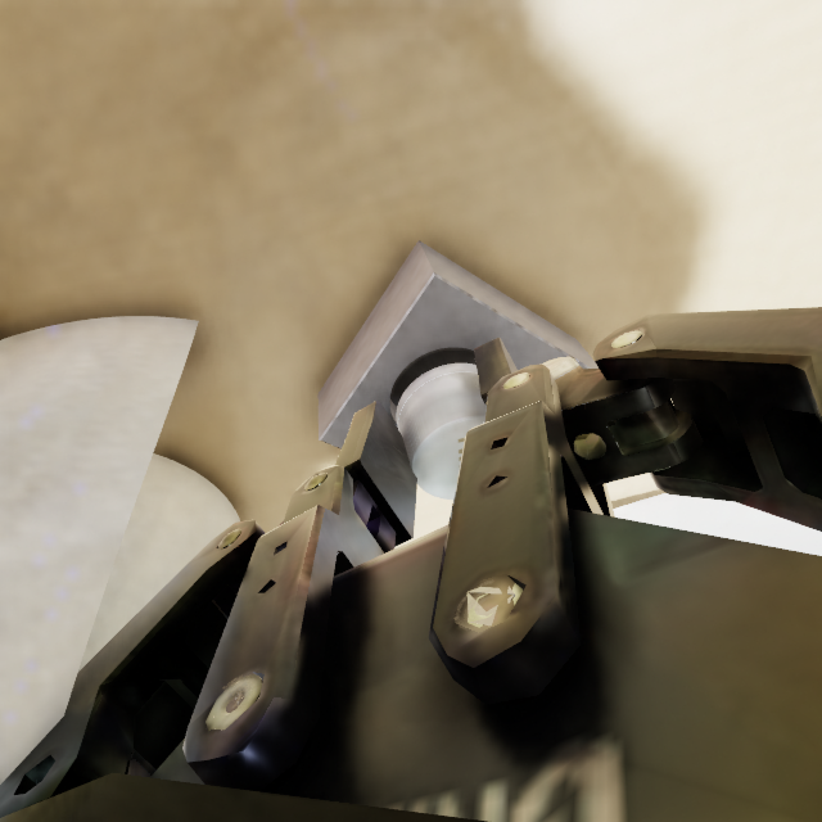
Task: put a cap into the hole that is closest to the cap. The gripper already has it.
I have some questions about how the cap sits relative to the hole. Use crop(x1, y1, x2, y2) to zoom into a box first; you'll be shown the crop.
crop(330, 250, 550, 470)
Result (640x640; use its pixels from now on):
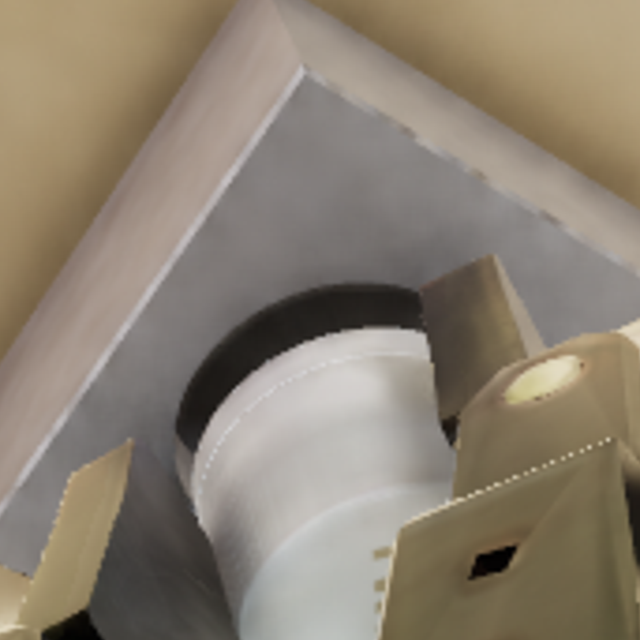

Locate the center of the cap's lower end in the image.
(352, 464)

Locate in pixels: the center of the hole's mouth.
(336, 427)

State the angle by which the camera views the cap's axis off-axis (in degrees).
40

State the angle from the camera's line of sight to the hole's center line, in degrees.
36

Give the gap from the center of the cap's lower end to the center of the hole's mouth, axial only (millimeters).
5.2

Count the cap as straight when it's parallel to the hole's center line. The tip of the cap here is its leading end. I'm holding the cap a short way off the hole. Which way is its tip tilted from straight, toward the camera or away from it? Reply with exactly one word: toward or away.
toward

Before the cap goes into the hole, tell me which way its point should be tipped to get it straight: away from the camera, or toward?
Away

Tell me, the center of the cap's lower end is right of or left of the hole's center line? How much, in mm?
0.2 mm right

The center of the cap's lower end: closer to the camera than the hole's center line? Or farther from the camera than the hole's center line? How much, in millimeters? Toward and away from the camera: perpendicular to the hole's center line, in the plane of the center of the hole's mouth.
1.1 mm farther

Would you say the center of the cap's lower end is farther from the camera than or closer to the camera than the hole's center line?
farther

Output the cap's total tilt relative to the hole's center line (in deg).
3
